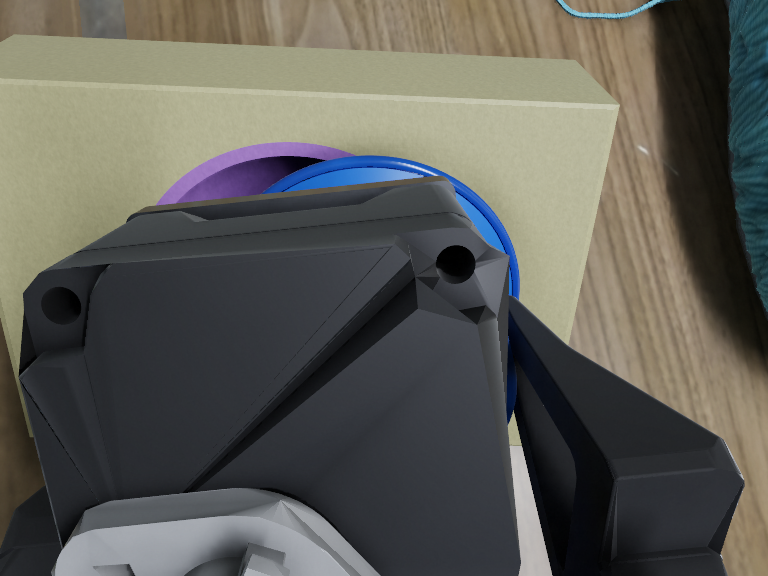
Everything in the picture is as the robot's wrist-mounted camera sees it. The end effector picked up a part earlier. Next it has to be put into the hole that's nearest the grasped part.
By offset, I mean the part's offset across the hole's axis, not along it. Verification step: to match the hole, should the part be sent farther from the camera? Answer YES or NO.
YES
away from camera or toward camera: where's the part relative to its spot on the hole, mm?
toward camera, 6.7 mm
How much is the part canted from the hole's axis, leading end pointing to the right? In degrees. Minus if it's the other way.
0
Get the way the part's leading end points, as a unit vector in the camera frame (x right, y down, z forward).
[-0.04, -0.51, 0.86]
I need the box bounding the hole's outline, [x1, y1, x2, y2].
[148, 155, 439, 406]
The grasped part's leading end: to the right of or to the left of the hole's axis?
right
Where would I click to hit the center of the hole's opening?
(295, 293)
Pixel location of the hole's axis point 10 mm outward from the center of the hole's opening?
(292, 312)
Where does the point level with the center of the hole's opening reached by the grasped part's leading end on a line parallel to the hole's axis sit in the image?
(368, 277)
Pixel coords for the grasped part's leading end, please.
(368, 295)
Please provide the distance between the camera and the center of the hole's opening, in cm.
21.8 cm
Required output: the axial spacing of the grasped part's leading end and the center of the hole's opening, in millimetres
10.1 mm
